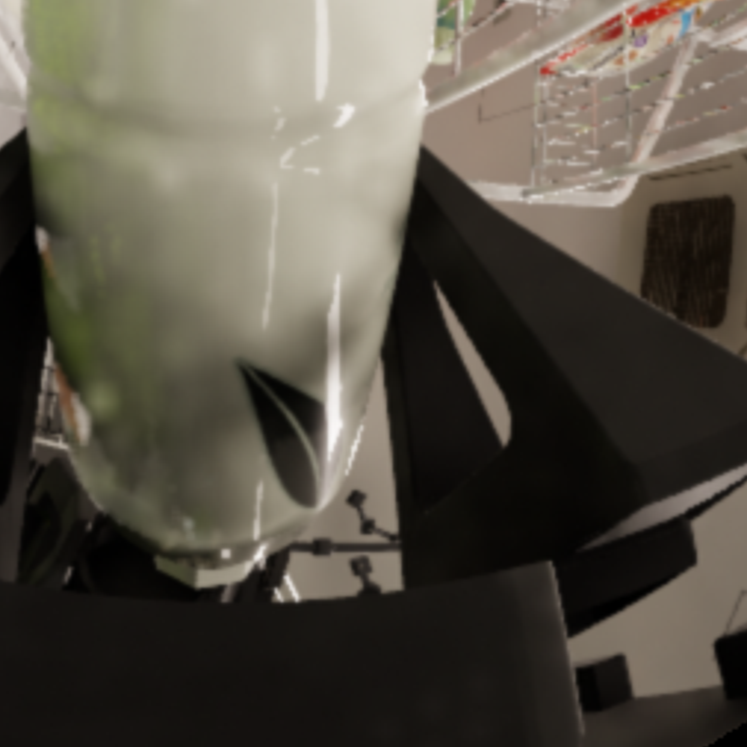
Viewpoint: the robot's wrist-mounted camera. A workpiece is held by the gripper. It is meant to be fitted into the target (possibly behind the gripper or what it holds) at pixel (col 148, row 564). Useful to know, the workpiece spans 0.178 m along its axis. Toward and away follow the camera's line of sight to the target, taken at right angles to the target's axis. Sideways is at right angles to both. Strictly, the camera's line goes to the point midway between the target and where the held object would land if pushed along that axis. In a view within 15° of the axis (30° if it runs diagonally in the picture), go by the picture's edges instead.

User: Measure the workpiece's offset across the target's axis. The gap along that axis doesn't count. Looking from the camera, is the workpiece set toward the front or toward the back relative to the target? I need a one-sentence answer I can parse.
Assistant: It is set toward the back.
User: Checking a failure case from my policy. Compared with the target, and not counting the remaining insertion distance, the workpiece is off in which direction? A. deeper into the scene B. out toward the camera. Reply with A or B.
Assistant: A
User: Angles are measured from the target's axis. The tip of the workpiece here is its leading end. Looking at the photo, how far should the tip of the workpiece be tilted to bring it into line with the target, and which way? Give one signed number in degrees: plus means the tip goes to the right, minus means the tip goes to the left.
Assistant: -12°
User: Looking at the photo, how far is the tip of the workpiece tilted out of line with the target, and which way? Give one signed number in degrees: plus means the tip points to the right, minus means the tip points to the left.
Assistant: 12°
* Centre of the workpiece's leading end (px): (206, 543)
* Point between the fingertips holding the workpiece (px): (218, 144)
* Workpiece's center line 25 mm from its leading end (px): (208, 492)
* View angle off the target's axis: 27 deg
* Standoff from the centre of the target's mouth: 5.6 mm
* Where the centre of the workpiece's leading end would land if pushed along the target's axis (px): (200, 552)
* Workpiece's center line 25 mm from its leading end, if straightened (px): (235, 494)
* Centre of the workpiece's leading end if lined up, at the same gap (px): (153, 555)
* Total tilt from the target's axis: 13 deg
